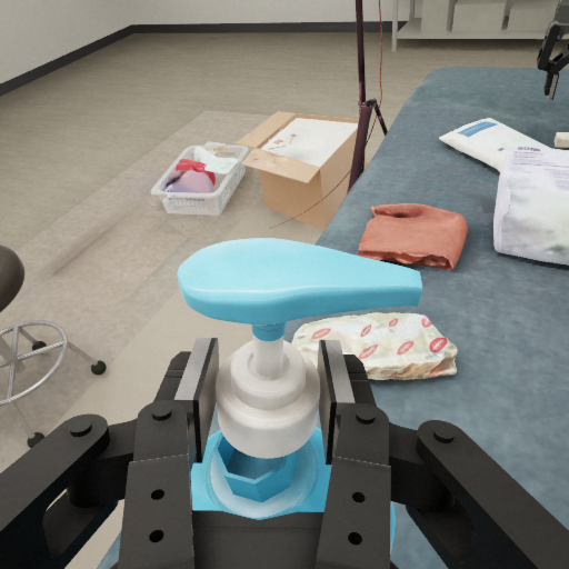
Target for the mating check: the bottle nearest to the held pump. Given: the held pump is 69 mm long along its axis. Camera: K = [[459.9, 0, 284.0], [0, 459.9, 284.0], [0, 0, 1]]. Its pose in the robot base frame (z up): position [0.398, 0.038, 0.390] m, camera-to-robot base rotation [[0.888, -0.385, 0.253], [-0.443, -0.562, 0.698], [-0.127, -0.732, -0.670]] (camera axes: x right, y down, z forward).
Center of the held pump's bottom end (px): (268, 411)
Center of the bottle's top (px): (253, 443)
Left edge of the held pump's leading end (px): (218, 424)
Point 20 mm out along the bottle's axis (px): (243, 414)
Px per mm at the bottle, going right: 2.7
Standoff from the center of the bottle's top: 13.1 mm
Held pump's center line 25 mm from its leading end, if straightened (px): (256, 369)
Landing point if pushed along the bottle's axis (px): (273, 430)
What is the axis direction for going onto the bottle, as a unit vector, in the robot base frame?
[0.00, 0.00, -1.00]
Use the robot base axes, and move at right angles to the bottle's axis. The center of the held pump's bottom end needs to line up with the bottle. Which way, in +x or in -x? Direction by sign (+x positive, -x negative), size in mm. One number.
-8.7
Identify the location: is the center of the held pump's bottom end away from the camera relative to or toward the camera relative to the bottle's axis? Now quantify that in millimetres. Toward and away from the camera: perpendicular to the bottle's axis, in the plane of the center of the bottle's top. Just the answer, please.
2.4 mm away
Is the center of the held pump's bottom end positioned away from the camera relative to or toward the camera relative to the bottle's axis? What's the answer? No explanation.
Away
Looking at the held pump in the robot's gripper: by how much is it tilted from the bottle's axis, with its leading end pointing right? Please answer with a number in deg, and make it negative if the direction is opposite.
-8.8
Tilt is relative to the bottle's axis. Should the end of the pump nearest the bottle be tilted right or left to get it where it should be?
right
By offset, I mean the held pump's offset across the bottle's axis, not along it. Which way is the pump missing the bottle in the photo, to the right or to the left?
It's missing it to the right.
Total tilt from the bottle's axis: 8.9°
